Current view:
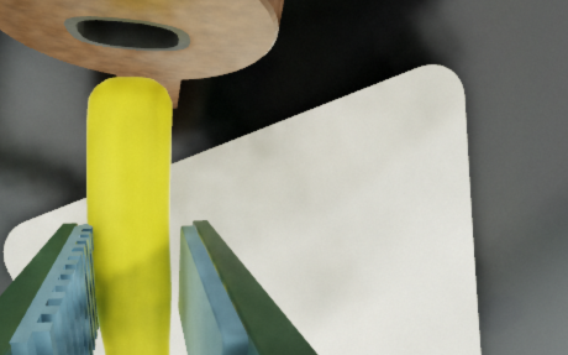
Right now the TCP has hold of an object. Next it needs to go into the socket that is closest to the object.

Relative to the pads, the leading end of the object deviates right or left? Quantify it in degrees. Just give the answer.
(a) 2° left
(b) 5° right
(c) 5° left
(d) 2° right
a

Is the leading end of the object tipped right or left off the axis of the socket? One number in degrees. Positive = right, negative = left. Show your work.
Leading end at (125, 78)
50 mm back along its center line: (137, 296)
If it were straight, that would be at (109, 287)
The difference has a component of 26.3 px right
At about 3.91 px/mm, that's 26.3 / 3.91 = 6.7 mm
Its rear end leans asin(6.7 / 50) = 8° that way, so its leading end points left
So: -8

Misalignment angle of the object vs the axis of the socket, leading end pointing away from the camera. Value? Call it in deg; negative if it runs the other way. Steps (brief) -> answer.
If it were straight, the object would be seen about 76° from end-on
It's seen about 63° from end-on
Its rear end leans 76 - 63 = 13° towards the camera, so its leading end points away from the camera
So: 13
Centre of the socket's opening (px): (128, 35)
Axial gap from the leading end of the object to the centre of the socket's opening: 8.3 mm
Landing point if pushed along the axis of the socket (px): (128, 36)
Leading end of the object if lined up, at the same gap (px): (124, 78)
